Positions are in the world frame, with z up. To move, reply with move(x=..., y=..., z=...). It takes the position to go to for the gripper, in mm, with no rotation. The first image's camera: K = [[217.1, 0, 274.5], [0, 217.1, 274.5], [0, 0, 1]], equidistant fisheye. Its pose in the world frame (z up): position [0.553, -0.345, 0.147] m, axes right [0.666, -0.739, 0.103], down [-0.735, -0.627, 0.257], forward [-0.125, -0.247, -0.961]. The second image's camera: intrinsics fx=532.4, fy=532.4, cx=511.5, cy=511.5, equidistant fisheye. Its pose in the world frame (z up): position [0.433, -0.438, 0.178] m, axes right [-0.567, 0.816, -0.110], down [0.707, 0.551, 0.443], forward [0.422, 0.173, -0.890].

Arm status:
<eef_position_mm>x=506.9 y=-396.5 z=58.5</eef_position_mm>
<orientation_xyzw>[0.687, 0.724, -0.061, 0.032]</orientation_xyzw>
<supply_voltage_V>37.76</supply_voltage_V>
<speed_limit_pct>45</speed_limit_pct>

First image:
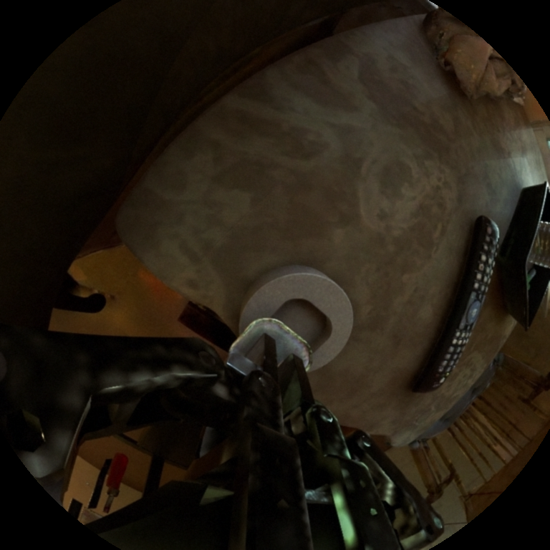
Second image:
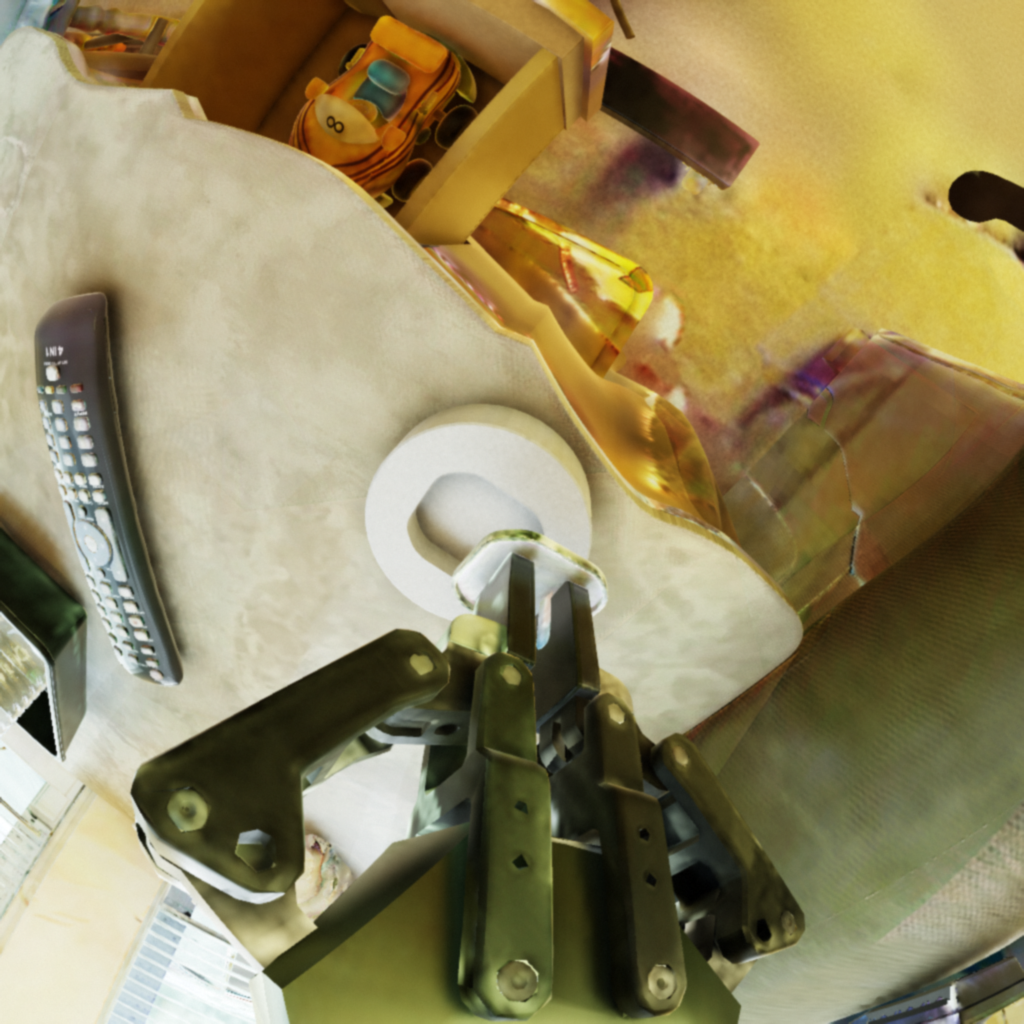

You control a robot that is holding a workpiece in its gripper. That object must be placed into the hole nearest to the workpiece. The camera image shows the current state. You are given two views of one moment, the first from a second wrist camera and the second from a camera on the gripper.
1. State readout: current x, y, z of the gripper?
x=506.9 y=-396.5 z=58.5
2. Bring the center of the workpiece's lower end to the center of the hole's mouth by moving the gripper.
move(x=519.6, y=-413.0, z=30.0)
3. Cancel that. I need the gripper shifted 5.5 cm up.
move(x=506.9, y=-396.5, z=113.5)
